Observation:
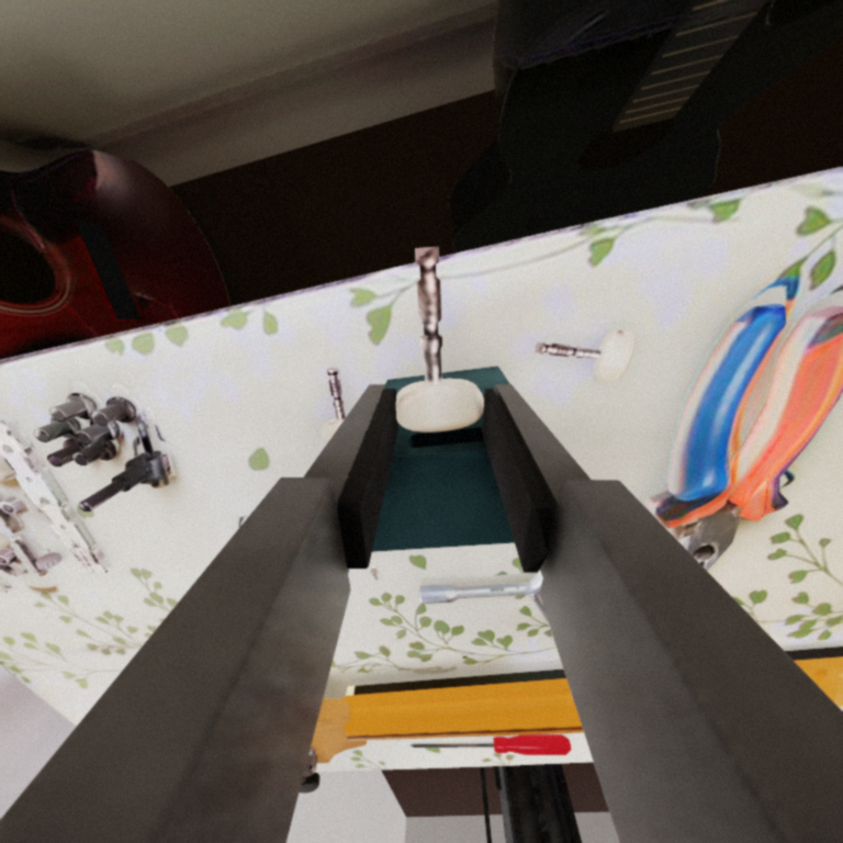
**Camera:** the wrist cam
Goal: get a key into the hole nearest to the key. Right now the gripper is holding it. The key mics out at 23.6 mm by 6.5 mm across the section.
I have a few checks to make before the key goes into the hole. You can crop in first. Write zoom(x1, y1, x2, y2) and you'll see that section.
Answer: zoom(270, 180, 590, 500)
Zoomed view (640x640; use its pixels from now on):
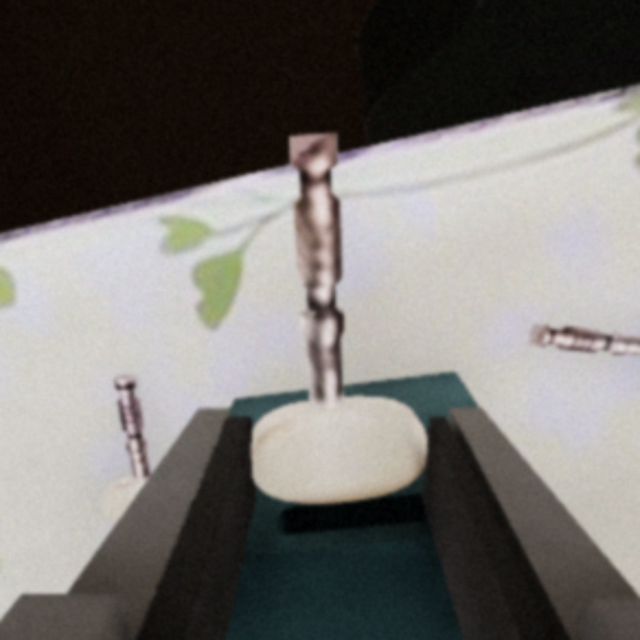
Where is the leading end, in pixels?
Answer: (340, 494)
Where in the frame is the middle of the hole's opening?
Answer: (368, 512)
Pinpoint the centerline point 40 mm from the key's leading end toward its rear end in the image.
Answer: (323, 175)
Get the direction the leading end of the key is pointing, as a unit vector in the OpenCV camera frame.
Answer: [0.08, 0.88, 0.47]
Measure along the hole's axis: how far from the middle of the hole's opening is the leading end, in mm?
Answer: 2.9 mm
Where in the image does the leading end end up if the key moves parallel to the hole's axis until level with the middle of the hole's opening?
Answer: (343, 513)
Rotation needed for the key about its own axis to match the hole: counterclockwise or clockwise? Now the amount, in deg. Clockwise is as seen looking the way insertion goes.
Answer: clockwise, 7.1 deg
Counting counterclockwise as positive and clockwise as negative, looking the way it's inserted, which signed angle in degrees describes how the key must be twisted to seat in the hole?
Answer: -7.1°
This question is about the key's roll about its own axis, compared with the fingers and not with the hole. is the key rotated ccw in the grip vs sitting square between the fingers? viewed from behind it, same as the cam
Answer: yes
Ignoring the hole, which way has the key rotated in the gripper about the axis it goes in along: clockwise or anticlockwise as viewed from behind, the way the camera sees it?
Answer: anticlockwise
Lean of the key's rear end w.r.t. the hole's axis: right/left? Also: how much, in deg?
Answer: right, 3.9 deg
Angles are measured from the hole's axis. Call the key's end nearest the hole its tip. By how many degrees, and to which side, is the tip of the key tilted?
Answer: 3.9° to the left
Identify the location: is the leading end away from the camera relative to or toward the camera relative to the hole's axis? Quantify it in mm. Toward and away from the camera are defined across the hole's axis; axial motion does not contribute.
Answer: away, 0.7 mm
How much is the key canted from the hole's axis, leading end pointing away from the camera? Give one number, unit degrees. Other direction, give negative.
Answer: 5.1
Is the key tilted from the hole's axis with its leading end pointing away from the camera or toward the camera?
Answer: away
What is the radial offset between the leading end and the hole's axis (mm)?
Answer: 3.6 mm
